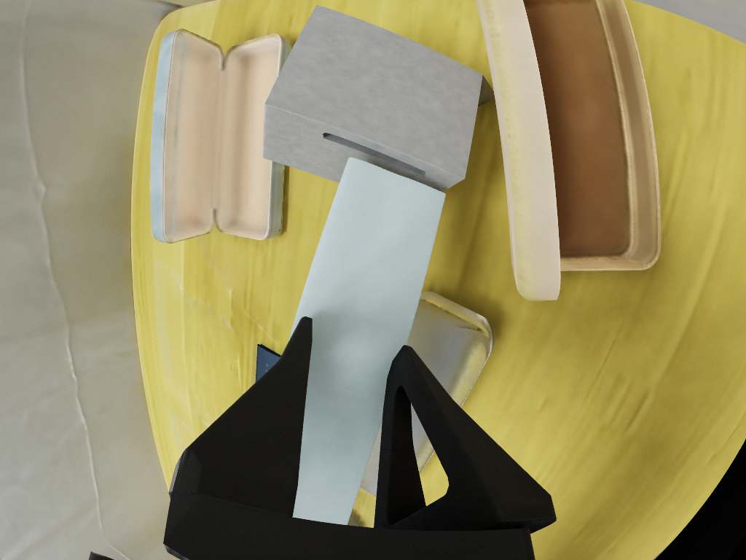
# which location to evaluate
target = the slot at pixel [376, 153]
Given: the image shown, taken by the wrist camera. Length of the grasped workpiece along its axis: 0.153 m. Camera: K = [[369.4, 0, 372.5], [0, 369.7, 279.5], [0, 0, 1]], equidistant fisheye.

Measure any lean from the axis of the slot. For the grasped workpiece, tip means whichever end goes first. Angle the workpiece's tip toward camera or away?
away
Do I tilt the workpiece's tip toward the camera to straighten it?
No.
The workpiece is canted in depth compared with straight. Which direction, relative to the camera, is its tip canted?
Toward the camera
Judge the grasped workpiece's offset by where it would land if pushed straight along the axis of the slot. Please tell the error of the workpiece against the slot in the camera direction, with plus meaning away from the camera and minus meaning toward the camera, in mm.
+2.3 mm
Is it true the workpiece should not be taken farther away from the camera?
Yes
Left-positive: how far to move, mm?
11.0 mm
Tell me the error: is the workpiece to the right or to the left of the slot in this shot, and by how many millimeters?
To the right, 11.0 millimeters
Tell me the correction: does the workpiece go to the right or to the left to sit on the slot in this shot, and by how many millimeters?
To the left, 11.0 millimeters
